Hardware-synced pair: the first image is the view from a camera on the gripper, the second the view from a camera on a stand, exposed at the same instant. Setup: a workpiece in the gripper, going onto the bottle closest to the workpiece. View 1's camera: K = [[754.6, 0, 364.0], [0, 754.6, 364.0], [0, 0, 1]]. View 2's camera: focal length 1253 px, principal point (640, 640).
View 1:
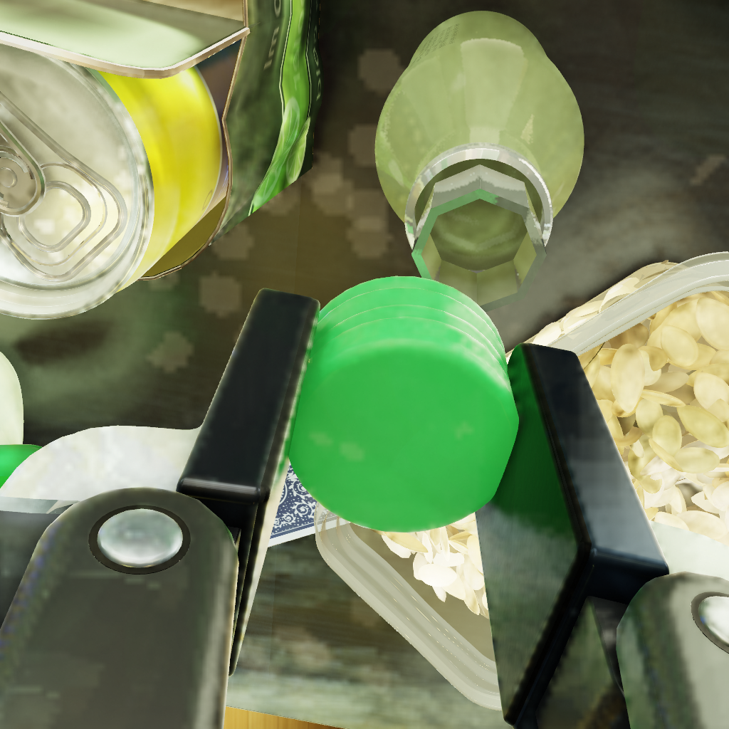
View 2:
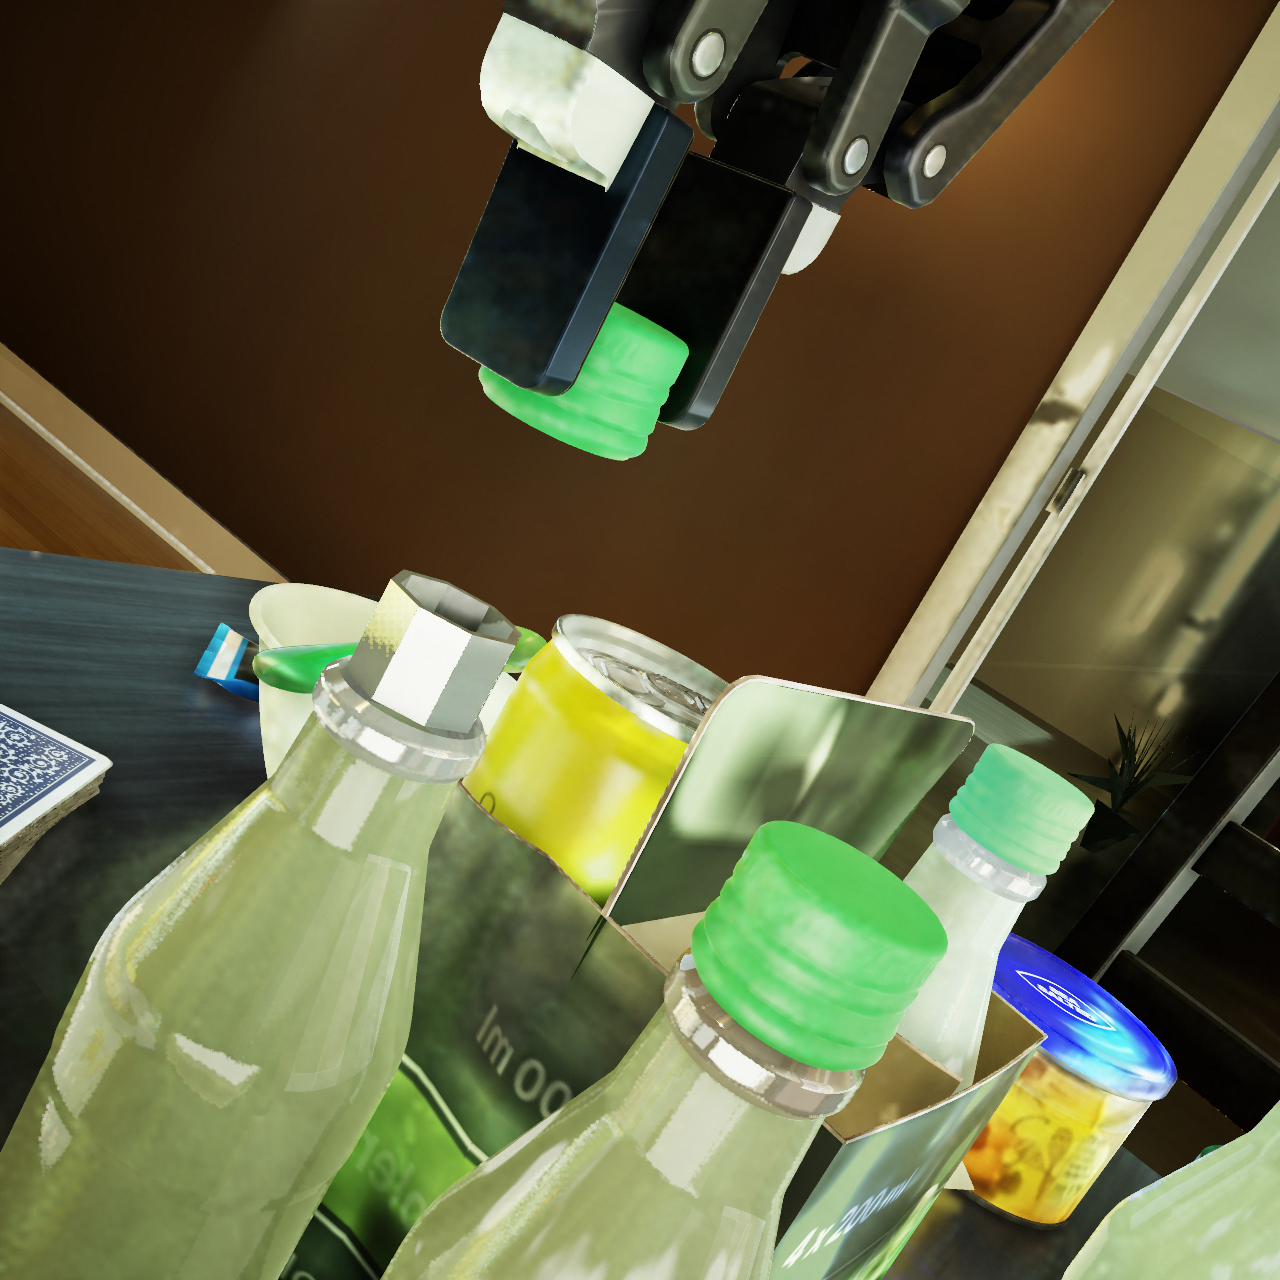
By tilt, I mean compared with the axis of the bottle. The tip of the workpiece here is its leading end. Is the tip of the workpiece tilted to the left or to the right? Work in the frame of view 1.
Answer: The tip is tilted to the left.
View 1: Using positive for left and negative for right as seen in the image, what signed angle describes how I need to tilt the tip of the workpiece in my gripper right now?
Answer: -5°
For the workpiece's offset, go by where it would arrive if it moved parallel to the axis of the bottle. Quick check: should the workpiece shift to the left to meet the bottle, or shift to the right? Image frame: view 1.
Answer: It should shift to the right.
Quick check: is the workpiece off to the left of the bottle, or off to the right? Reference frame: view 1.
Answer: It's off to the left.
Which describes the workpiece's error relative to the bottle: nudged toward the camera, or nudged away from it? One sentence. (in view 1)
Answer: It's nudged away from the camera.
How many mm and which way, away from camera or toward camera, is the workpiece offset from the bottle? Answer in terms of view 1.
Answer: 5.1 mm away from the camera.
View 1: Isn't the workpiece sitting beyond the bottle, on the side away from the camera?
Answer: Yes
